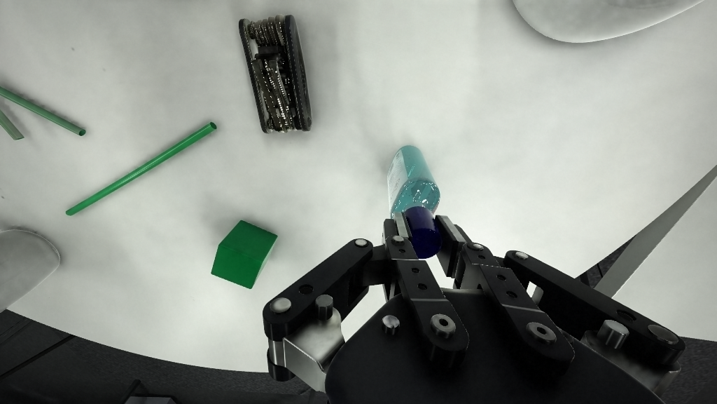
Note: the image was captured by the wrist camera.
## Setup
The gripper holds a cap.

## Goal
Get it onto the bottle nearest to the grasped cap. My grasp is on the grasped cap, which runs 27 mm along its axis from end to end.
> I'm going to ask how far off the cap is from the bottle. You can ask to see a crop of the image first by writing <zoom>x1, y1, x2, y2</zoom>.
<zoom>360, 170, 460, 270</zoom>
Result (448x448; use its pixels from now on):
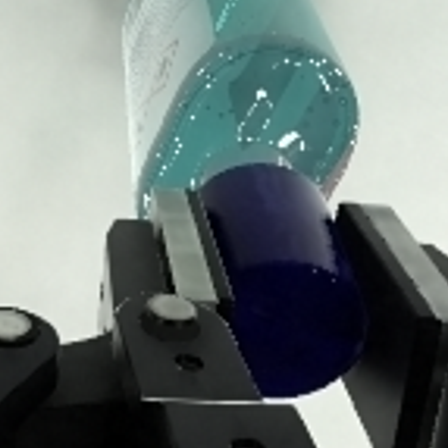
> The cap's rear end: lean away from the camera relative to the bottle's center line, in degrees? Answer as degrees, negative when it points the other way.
0
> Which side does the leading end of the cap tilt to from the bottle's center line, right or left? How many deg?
0°
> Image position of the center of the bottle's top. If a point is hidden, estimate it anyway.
(246, 184)
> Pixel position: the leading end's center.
(255, 224)
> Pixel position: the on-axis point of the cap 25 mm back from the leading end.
(277, 326)
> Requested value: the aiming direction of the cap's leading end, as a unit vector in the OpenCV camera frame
[0.08, -0.49, 0.87]
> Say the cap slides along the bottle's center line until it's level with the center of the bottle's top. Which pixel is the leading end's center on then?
(243, 174)
